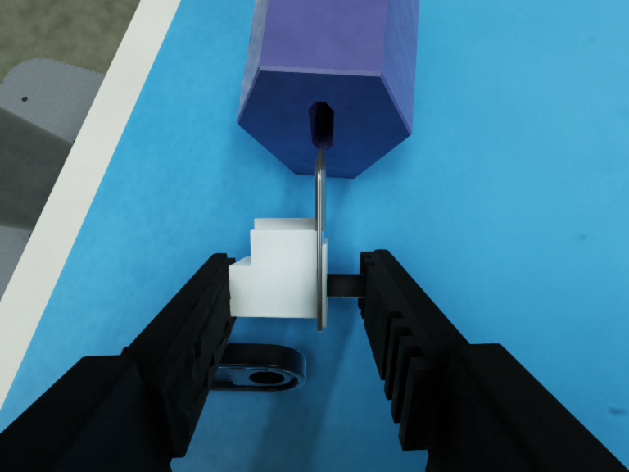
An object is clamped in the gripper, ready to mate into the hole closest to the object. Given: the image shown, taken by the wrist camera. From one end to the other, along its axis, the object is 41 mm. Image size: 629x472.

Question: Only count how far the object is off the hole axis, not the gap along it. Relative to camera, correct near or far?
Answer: Near
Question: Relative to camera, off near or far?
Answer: Far
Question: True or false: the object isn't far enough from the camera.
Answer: False
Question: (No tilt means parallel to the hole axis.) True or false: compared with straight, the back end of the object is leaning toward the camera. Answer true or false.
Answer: false
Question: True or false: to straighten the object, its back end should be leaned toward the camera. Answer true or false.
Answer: true
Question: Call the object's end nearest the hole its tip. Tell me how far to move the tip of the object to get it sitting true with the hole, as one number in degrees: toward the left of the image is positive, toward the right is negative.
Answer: -6.3°
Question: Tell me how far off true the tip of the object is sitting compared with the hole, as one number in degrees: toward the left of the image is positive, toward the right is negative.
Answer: 6.3°
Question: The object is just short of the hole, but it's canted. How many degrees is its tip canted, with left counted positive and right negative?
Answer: +6.3°
